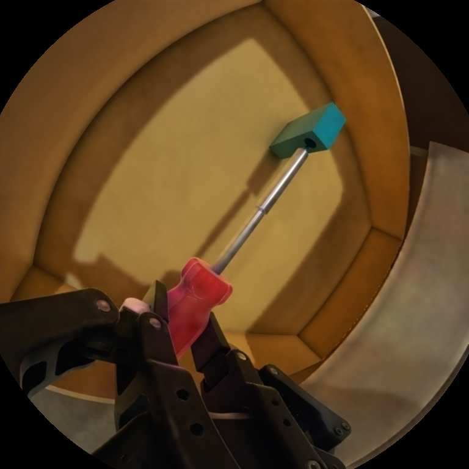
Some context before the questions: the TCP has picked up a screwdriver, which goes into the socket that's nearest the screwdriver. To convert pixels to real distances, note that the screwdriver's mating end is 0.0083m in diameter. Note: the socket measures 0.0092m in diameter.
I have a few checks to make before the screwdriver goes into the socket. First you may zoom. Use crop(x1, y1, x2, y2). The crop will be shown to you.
crop(240, 90, 340, 190)
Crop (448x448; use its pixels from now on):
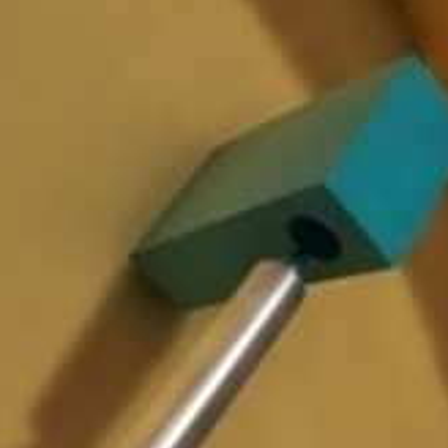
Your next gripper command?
Tilt the screwdriver's rear end 7 deg away from the camera, pivoting on its leading end. Then push it straight in.
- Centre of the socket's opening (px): [314, 238]
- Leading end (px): [301, 253]
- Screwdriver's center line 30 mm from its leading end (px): [200, 391]
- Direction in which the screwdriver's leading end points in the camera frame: [0.60, -0.80, 0.08]
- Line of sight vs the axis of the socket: 55 deg
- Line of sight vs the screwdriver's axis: 49 deg
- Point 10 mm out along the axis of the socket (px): [283, 283]
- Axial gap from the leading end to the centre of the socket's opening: 3.4 mm
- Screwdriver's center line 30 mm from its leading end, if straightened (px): [197, 402]
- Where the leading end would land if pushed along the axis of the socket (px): [311, 238]
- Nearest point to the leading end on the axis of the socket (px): [303, 253]
